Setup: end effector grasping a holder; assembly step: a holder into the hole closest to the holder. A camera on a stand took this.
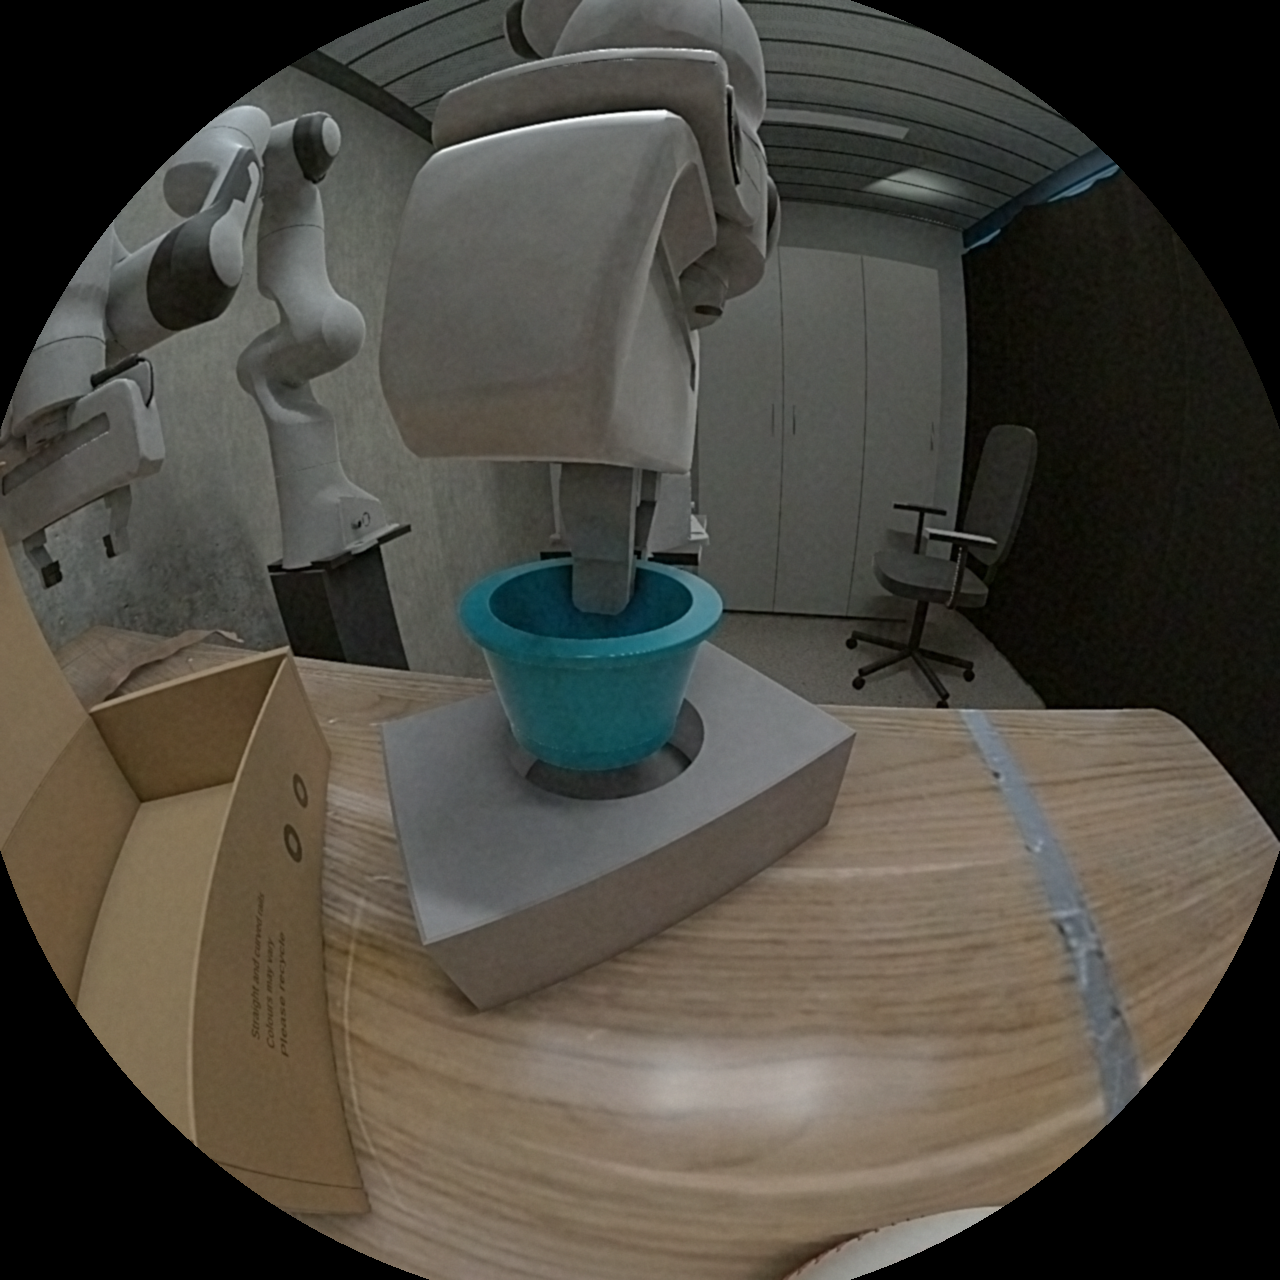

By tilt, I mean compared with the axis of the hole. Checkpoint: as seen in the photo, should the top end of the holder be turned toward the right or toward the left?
left
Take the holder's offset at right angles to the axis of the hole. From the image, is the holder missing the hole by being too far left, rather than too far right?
Yes
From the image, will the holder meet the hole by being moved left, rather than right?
No
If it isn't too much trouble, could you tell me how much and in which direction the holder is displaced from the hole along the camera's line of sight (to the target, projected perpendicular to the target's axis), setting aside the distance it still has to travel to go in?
4.2 mm away from the camera
